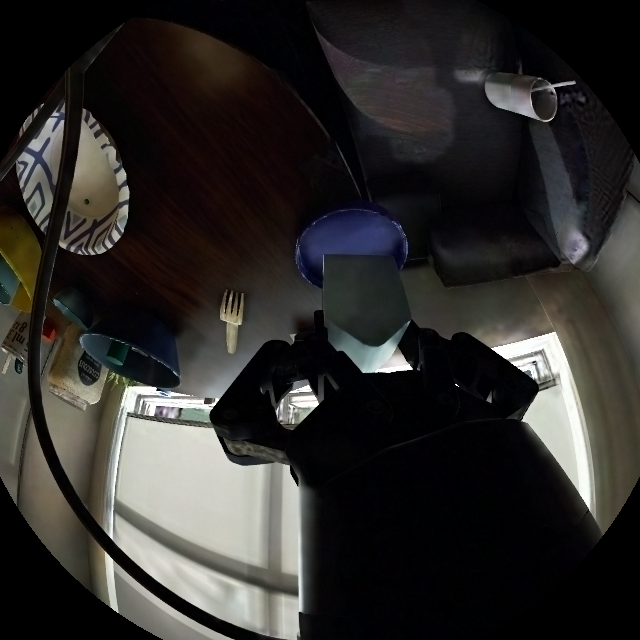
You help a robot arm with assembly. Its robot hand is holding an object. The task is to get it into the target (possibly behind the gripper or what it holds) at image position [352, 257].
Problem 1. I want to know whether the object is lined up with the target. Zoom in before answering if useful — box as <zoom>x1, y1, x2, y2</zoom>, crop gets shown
<zoom>240, 130, 500, 390</zoom>
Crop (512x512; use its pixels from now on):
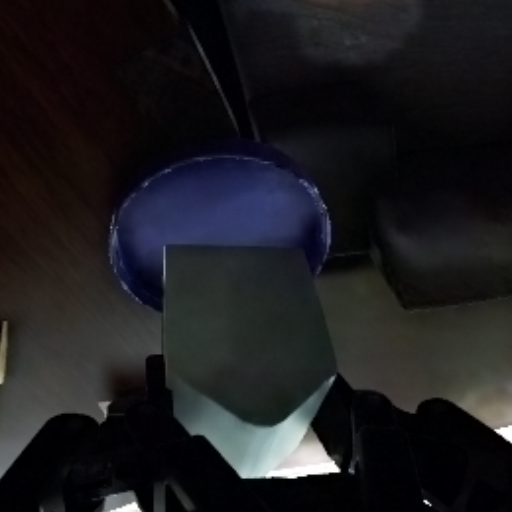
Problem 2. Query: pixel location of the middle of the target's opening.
(221,250)
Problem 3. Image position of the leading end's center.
(227,293)
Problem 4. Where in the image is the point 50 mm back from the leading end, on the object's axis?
(242,403)
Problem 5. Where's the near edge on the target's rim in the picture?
(207,156)
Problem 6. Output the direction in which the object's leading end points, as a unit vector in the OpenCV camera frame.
[-0.02, -0.82, 0.57]
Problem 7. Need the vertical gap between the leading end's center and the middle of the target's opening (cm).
2.17 cm
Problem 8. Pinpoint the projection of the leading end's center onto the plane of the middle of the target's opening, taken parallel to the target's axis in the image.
(222,257)
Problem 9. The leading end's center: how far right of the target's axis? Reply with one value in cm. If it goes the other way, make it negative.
0.00
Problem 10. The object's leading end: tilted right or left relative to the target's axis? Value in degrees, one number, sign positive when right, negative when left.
-1
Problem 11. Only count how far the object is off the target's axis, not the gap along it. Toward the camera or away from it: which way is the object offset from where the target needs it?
Away
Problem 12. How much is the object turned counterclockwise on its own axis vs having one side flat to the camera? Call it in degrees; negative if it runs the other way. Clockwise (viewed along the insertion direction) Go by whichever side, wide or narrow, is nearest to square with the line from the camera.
-13
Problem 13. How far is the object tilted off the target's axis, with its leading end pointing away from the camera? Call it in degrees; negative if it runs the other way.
0
